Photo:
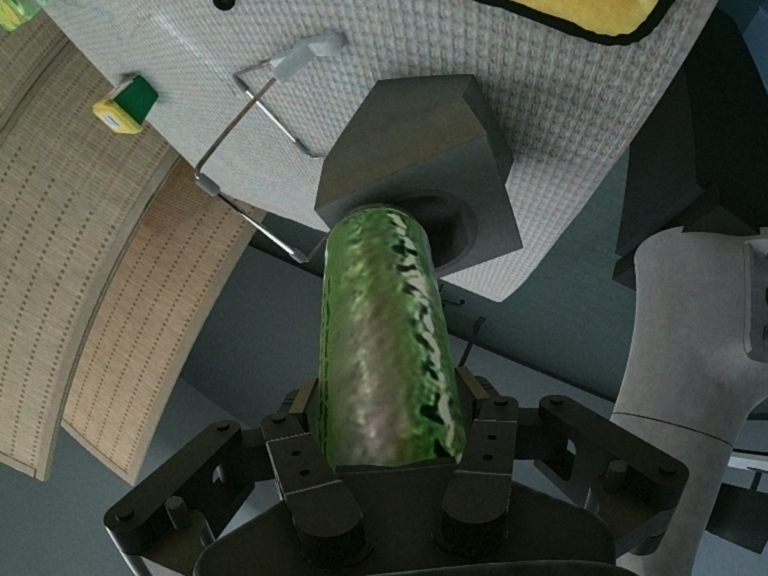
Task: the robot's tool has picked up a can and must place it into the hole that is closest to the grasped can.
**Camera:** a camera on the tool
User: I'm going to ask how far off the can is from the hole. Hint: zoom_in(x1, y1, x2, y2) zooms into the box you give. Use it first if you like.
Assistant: zoom_in(200, 126, 650, 576)
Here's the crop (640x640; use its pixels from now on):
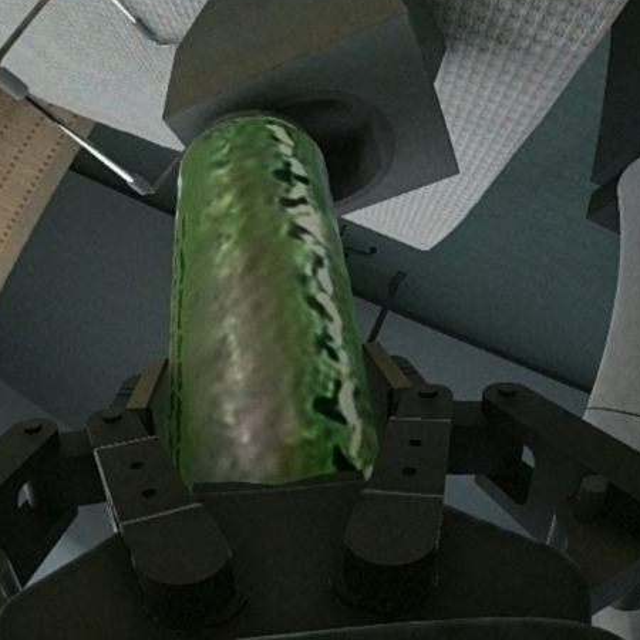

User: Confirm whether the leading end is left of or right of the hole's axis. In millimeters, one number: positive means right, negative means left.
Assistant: -26

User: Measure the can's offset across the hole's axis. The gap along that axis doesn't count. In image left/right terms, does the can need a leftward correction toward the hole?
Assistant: No

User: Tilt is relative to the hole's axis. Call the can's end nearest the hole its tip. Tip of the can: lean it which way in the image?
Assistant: Right

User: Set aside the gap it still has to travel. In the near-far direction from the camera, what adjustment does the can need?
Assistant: Move it farther from the camera.

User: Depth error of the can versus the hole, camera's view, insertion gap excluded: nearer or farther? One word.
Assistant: nearer

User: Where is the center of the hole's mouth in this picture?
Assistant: [315, 157]

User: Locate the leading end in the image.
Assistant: [251, 161]

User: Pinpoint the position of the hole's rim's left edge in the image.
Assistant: [245, 164]

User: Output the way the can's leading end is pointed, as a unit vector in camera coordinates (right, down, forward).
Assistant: [-0.06, -0.77, 0.64]

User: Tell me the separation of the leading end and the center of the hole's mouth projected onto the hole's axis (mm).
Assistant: 4 mm

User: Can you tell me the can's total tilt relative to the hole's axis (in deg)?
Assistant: 2 degrees
